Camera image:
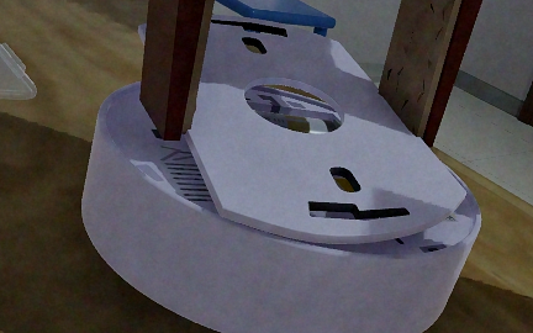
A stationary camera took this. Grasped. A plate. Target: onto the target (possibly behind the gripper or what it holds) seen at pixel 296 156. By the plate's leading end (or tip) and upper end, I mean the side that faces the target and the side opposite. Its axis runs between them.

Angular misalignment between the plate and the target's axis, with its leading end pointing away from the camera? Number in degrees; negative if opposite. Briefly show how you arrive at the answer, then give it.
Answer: Leading end at (291, 112)
10 mm back along its center line: (302, 77)
If it were straight, that would be at (302, 75)
The difference has a component of 2.0 px towards the camera
At about 1.09 px/mm, that's 2.0 / 1.09 = 1.8 mm
Its upper end leans asin(1.8 / 10) = 10° that way, so its leading end points away from the camera
Answer: +10

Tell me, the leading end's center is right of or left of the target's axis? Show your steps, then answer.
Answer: Leading end at (291, 112), target at (296, 156)
Gap along the axis ≈ 11.1 mm
Pushed straight on, it lands at (278, 153)
Its miss has a component of 18.3 px left
Scale that way ≈ 4.0 px/mm
Offset = 18.3 / 4.0 = 4.6 mm
Answer: left
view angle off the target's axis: 69°
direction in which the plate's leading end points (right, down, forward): [-0.31, 0.84, 0.44]
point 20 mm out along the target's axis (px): (320, 83)
